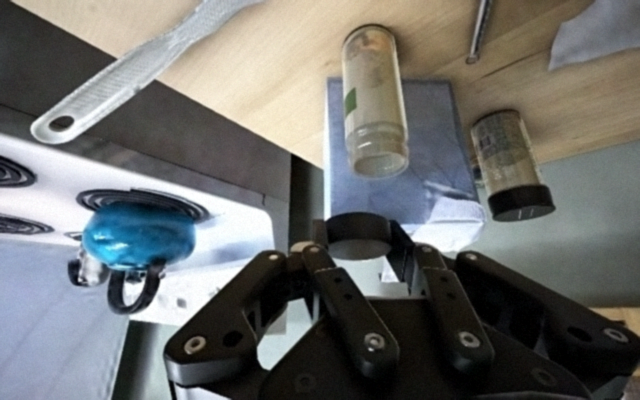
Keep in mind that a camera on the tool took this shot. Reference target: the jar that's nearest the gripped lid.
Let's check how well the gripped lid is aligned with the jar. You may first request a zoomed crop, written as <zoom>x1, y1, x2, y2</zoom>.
<zoom>250, 140, 410, 300</zoom>
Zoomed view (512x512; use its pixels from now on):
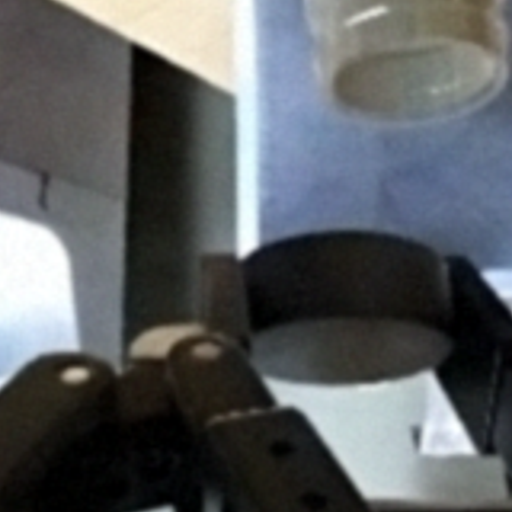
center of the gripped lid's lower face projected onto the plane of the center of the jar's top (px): (328, 113)
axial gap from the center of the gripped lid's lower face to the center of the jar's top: 35.3 mm
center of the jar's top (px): (411, 87)
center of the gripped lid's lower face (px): (337, 277)
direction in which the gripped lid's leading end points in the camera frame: [0.01, -0.87, 0.49]
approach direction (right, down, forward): [-0.01, -0.93, 0.36]

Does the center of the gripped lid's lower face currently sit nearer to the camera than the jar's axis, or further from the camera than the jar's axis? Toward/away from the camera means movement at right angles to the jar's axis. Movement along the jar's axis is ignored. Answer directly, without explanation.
further

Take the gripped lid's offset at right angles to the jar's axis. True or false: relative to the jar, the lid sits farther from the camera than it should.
True
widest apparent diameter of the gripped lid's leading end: 215 px
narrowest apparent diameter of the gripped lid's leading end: 86 px
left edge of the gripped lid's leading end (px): (232, 283)
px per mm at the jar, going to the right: 5.2

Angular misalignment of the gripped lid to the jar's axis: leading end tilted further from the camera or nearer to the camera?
further

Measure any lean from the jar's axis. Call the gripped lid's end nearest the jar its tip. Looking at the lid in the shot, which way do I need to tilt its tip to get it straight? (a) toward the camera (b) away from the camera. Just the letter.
a
